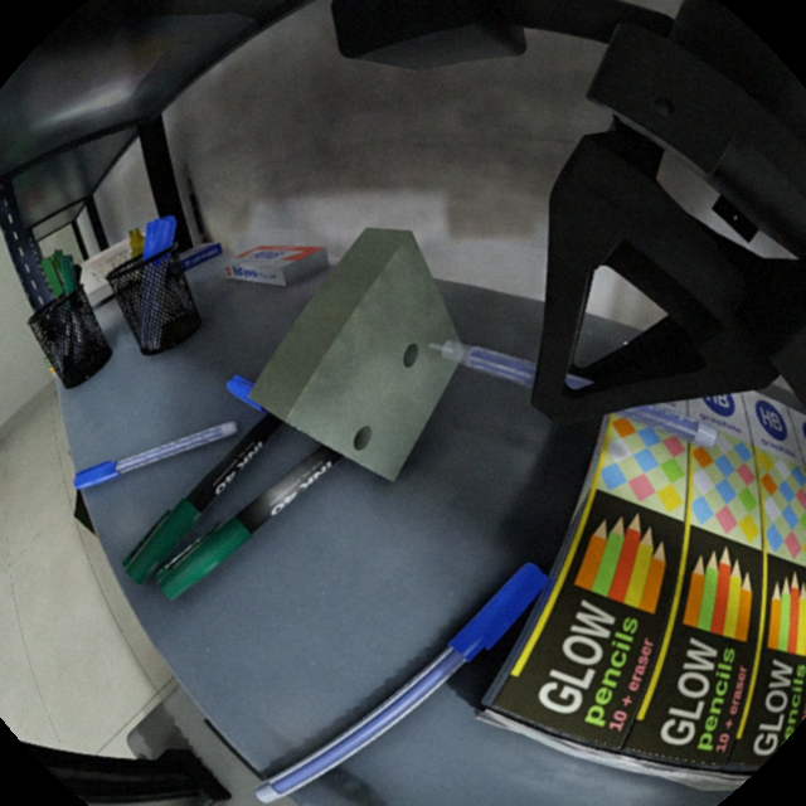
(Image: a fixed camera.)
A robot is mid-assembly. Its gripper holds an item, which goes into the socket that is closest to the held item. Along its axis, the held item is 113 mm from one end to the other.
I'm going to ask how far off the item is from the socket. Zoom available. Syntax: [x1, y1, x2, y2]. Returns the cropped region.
[360, 260, 510, 410]
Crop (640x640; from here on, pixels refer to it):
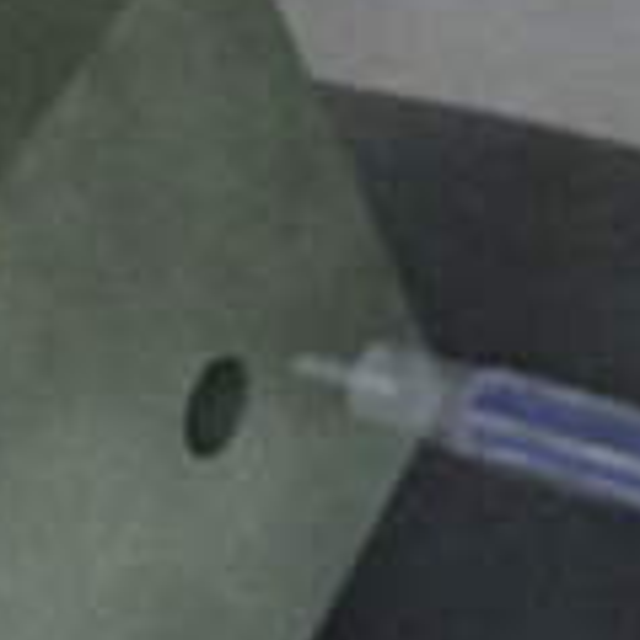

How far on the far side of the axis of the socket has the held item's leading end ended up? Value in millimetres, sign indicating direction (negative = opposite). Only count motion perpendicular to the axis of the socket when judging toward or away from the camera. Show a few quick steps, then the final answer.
Leading end at (294, 362), socket at (216, 407)
Gap along the axis ≈ 6.9 mm
Pushed straight in, it lands at (234, 343)
Its miss has a component of 3.1 px towards the camera
Scale that way ≈ 5.44 px/mm
Offset = 3.1 / 5.44 = 0.6 mm
Final answer: -0.6
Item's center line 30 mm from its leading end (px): (598, 448)
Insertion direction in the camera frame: [-0.80, -0.34, 0.50]
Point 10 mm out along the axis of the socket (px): (304, 437)
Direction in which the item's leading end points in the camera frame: [-0.83, -0.31, 0.46]
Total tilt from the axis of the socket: 3 deg
